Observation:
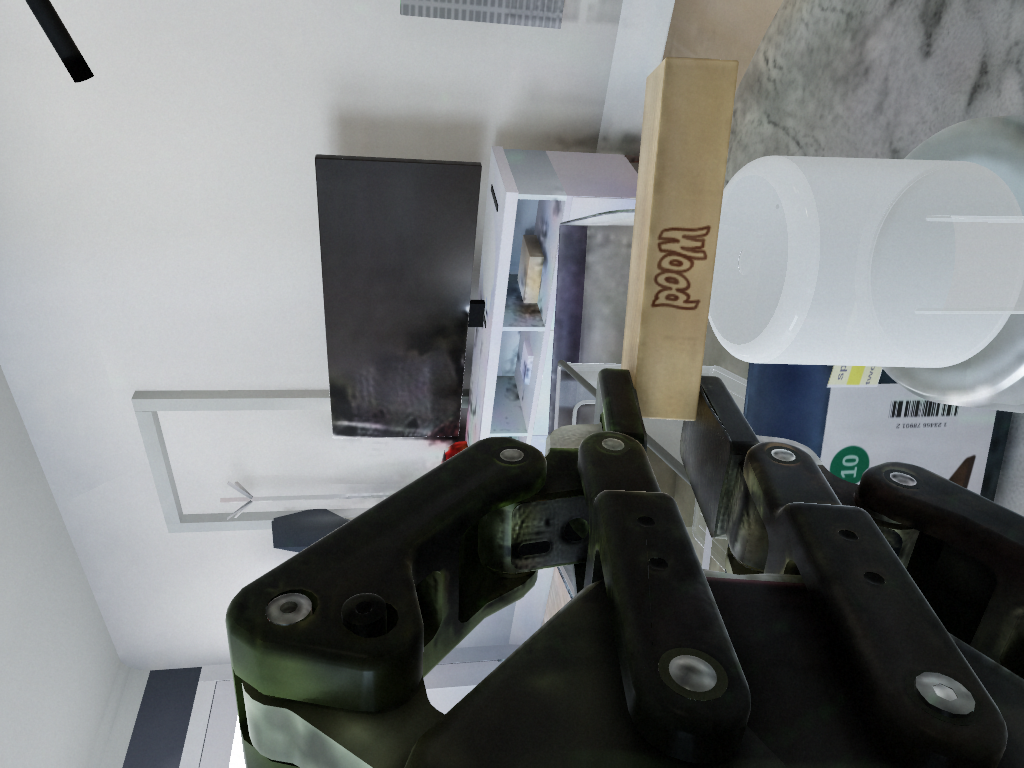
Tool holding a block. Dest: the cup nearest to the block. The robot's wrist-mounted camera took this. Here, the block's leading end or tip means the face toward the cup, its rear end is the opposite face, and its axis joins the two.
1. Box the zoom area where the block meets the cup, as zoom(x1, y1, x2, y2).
zoom(404, 0, 1024, 620)
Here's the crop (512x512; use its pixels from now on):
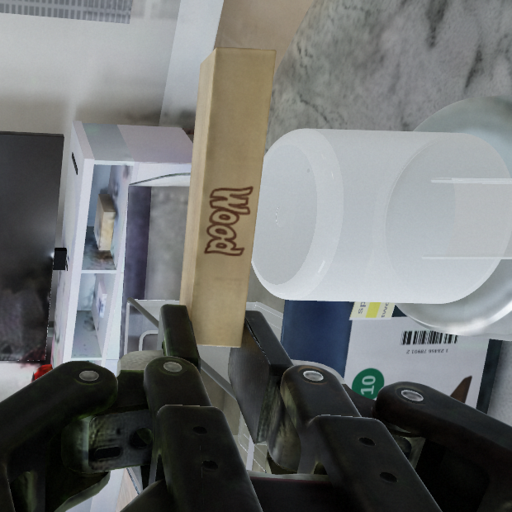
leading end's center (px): [246, 205]
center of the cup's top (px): [278, 215]
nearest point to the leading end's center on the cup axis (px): [257, 215]
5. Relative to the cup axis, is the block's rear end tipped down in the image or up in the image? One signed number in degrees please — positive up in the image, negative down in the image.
1
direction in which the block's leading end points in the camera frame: [1.00, 0.05, -0.02]
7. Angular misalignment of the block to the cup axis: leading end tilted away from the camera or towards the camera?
towards
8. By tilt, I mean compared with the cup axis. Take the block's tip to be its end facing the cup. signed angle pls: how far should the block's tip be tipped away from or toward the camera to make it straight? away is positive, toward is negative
+11°
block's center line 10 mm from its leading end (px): [210, 203]
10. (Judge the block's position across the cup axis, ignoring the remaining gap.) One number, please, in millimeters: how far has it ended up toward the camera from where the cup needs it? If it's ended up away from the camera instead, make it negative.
-7.0 mm
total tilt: 11°
